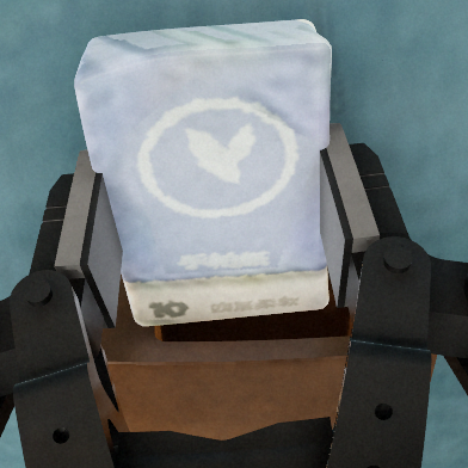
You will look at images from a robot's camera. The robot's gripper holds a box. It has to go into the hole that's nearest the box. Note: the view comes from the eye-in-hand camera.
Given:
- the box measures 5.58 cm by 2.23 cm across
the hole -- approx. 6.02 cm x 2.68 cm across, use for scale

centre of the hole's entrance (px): (256, 310)
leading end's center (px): (228, 295)
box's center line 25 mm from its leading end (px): (220, 226)
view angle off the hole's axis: 52 degrees
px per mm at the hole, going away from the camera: 2.1
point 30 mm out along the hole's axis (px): (255, 217)
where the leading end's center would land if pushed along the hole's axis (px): (228, 306)
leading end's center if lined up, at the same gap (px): (256, 299)
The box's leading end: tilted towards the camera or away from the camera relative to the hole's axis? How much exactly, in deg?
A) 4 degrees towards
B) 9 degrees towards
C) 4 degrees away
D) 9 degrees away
D
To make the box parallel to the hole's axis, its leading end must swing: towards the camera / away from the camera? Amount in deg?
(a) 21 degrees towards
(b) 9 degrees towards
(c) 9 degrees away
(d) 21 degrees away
b
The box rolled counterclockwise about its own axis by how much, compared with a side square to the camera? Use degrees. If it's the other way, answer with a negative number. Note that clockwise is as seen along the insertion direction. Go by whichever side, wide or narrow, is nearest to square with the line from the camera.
-2
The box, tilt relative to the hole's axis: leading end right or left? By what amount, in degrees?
3 degrees right
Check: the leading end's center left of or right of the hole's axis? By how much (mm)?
8.0 mm left
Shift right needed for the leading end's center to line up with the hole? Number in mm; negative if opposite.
8.0
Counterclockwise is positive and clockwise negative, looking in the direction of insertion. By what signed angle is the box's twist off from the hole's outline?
+2°
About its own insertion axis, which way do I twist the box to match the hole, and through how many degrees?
Clockwise, through 2 degrees.
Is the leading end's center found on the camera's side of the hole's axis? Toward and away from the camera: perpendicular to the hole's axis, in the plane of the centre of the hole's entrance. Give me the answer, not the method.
no
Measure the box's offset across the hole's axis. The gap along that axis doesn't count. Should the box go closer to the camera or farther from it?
Closer
